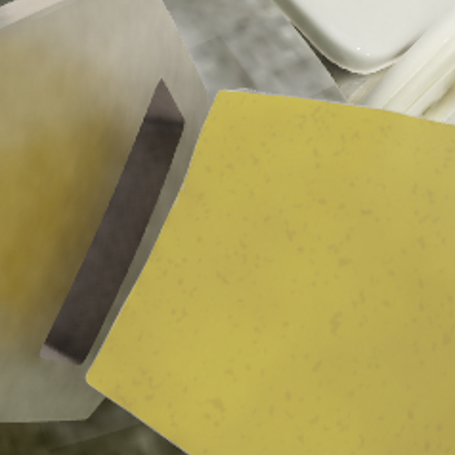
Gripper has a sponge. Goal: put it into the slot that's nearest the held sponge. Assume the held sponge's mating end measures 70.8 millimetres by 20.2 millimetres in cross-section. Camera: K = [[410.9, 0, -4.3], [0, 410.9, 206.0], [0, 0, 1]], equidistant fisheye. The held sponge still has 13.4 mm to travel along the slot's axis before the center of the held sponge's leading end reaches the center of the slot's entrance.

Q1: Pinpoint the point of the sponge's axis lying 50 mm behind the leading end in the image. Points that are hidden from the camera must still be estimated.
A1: (394, 319)
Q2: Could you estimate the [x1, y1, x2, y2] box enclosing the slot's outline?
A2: [36, 74, 186, 365]
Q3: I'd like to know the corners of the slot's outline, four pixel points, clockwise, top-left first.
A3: (159, 74), (186, 121), (82, 365), (36, 357)
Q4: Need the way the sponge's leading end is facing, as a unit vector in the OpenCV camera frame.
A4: [-0.55, -0.23, 0.80]
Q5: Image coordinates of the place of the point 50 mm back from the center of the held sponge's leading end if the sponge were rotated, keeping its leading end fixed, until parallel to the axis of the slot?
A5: (393, 310)
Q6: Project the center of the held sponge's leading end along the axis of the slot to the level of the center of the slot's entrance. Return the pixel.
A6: (125, 226)
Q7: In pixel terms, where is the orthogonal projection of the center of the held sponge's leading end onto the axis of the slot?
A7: (176, 238)
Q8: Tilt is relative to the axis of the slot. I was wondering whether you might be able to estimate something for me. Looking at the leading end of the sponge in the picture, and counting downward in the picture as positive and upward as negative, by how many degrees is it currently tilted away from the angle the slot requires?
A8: -1.6°
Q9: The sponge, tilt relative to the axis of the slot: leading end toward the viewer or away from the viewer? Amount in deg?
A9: away, 5.9°
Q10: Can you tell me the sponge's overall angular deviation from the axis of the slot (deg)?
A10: 6.1°
